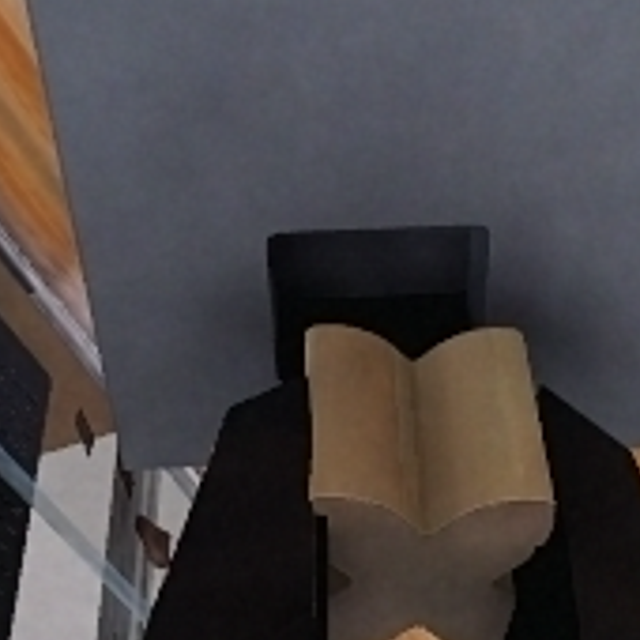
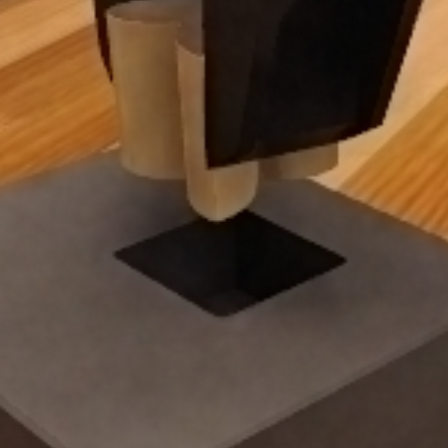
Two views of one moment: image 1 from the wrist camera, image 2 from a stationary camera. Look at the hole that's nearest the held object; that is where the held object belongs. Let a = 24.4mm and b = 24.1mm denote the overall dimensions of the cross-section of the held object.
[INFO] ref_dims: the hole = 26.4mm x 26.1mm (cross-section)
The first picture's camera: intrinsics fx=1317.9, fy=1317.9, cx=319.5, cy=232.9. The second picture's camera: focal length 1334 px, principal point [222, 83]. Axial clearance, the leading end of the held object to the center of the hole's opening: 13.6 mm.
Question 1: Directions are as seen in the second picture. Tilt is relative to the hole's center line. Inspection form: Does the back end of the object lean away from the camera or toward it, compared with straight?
The back end leans 5° toward the camera.
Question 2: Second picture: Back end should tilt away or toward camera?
away
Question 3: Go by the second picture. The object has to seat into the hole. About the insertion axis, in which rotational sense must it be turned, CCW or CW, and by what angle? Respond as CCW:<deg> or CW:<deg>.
CCW:3
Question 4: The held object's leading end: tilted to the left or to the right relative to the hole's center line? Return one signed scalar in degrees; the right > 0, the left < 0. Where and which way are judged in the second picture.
4
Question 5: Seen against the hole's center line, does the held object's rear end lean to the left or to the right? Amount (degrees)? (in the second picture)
4° left
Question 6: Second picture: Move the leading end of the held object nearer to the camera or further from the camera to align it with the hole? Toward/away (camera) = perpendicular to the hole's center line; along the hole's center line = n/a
nearer
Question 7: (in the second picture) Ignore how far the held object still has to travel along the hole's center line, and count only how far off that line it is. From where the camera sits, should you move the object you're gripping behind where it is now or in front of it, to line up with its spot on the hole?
In front
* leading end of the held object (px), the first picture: [408, 405]
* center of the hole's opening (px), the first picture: [378, 308]
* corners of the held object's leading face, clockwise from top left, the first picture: [305, 322], [525, 326], [502, 480], [302, 477]
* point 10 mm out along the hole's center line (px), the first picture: [383, 370]
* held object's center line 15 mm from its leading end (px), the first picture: [416, 504]
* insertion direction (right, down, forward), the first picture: [-0.03, -0.67, 0.74]
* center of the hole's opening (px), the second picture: [229, 257]
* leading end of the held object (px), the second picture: [229, 165]
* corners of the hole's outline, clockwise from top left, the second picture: [107, 253], [236, 204], [351, 260], [221, 319]
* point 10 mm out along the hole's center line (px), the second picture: [229, 197]
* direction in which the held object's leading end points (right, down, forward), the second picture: [0.06, 0.90, 0.43]
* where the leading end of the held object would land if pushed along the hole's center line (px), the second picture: [228, 246]
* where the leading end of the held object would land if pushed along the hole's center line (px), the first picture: [400, 320]
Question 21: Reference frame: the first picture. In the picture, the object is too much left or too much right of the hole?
Too much right
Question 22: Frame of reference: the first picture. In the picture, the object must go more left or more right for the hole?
More left
